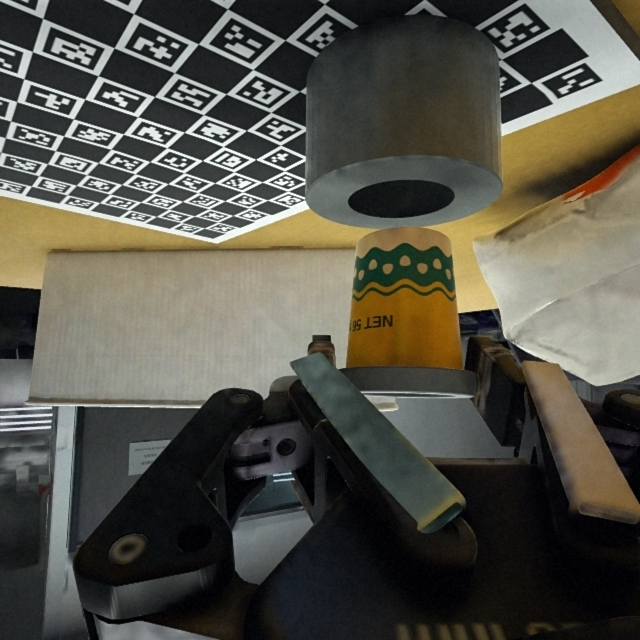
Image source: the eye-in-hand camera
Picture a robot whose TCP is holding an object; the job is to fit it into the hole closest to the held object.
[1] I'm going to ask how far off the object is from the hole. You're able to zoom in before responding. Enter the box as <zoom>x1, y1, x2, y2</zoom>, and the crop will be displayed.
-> <zoom>240, 140, 560, 460</zoom>
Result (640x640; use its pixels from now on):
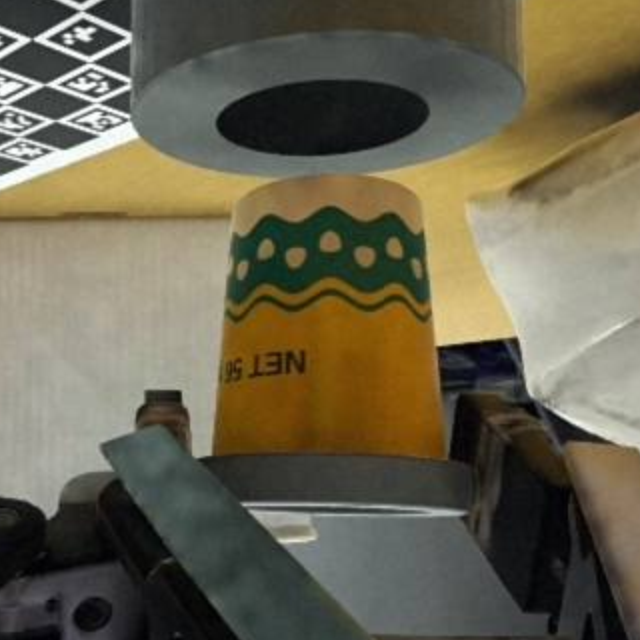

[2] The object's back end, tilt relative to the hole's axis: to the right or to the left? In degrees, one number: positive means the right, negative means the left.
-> 0
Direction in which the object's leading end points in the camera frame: [0.03, -0.98, 0.20]
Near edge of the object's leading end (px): (325, 171)
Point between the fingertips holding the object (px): (317, 435)
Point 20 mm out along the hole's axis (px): (321, 228)
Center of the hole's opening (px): (320, 122)
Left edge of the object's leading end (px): (232, 212)
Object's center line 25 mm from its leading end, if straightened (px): (326, 340)

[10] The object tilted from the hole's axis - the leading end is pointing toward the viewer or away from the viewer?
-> Away

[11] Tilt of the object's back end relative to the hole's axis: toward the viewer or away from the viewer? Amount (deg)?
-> 6° toward
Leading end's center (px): (325, 209)
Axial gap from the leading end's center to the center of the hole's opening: 15 mm

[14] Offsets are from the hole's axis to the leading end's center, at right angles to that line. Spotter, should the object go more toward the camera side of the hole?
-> Yes

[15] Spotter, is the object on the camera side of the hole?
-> No
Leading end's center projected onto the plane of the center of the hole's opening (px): (324, 133)

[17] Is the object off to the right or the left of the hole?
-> It's off to the right.
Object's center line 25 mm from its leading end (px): (325, 337)
